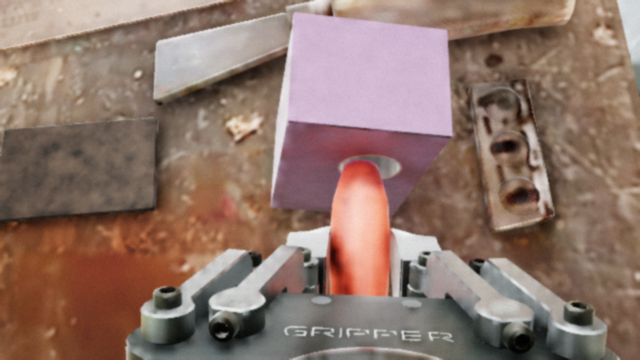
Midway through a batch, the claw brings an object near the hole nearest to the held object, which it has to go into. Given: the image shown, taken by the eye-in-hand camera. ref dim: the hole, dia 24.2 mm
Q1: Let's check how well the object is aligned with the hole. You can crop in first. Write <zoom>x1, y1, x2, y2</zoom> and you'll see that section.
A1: <zoom>250, 80, 510, 340</zoom>
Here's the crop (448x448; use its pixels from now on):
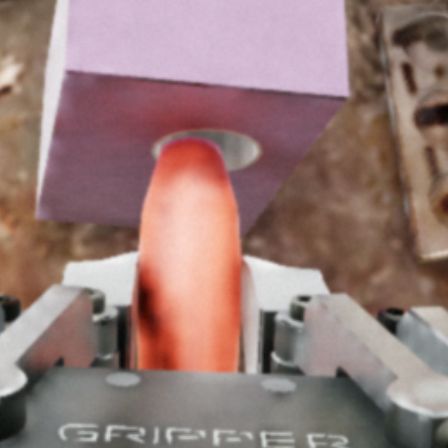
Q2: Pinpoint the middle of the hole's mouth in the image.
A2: (206, 151)
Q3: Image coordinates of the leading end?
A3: (190, 153)
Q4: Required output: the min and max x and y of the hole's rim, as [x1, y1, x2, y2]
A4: [155, 130, 258, 171]
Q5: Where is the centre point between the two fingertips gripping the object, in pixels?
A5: (189, 261)
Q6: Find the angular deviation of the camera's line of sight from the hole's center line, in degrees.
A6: 66°
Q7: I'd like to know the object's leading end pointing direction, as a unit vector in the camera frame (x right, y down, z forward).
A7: [0.05, -0.85, 0.52]
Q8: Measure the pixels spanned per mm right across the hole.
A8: 4.2
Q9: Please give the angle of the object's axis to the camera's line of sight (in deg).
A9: 58°
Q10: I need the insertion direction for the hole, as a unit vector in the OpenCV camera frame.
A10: [0.04, -0.92, 0.38]
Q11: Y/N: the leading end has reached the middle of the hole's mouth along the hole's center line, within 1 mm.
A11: no
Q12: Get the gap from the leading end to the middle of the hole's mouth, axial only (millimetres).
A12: 6 mm
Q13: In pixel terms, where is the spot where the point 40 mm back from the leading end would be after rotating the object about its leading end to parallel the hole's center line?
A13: (188, 326)
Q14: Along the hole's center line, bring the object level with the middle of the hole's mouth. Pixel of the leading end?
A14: (191, 129)
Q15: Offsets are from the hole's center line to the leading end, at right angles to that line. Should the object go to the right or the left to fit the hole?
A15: It should go to the right.
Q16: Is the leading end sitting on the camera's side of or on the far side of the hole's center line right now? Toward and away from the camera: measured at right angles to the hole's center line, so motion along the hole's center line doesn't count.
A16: camera's side
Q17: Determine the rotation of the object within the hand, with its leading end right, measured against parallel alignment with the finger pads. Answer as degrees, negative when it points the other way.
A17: 0
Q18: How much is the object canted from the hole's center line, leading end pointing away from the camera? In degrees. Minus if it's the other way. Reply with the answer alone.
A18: 9
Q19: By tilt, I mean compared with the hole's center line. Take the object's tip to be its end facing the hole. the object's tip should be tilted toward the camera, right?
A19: yes
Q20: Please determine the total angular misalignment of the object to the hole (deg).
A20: 9°
